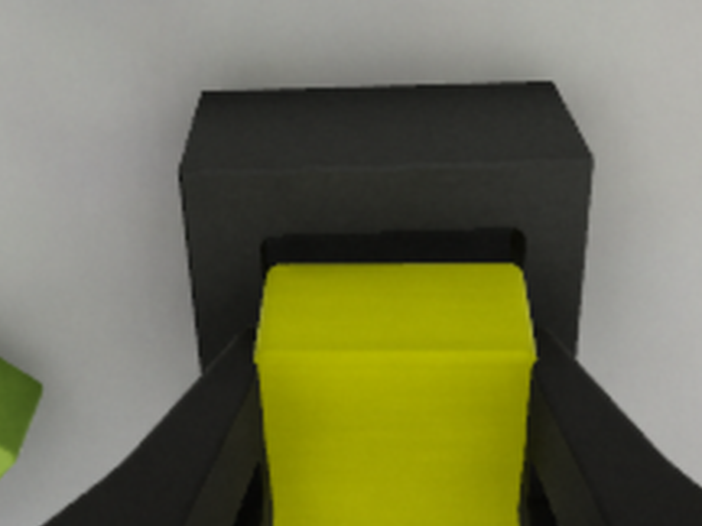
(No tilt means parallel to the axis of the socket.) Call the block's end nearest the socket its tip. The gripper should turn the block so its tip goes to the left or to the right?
So the tip goes to the left.

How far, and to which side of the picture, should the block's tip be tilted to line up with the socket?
4° to the left

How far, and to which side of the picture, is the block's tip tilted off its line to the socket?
4° to the right

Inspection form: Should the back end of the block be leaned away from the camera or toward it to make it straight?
The back end should be leaned 7° toward the camera.

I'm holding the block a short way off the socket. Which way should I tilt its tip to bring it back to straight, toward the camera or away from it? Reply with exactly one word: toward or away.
away

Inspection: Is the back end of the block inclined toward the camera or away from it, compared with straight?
The back end is inclined 7° away from the camera.
